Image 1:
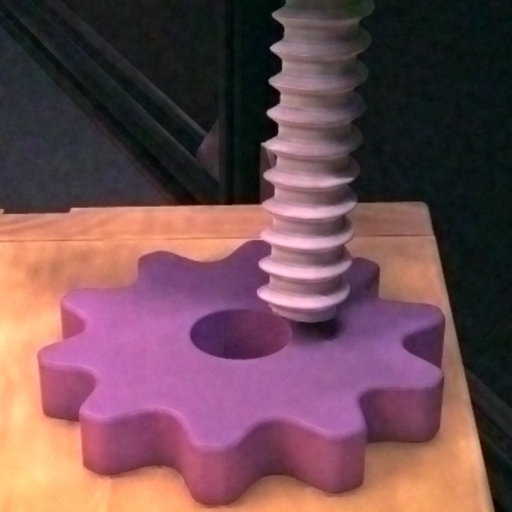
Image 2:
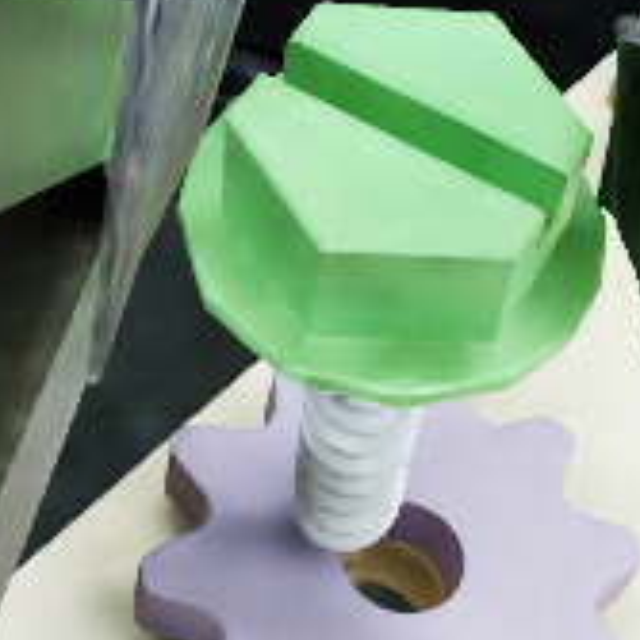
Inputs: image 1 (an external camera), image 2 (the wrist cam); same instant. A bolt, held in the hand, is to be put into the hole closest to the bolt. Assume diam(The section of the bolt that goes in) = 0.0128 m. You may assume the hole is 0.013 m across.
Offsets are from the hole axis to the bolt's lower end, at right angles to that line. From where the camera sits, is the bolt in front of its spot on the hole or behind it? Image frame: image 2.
behind
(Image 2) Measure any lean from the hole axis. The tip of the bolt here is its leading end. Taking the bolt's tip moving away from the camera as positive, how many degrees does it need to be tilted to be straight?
-5°
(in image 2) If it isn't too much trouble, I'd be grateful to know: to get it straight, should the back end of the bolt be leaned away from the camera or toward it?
Away
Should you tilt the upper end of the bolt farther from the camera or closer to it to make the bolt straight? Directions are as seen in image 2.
farther
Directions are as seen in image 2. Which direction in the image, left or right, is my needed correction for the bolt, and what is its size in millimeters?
Right, 8 mm
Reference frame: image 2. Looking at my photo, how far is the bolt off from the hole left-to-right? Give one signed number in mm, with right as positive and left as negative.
-8 mm
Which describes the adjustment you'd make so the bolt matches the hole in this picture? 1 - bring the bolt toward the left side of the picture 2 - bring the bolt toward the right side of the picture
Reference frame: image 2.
2
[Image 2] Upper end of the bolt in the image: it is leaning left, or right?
left
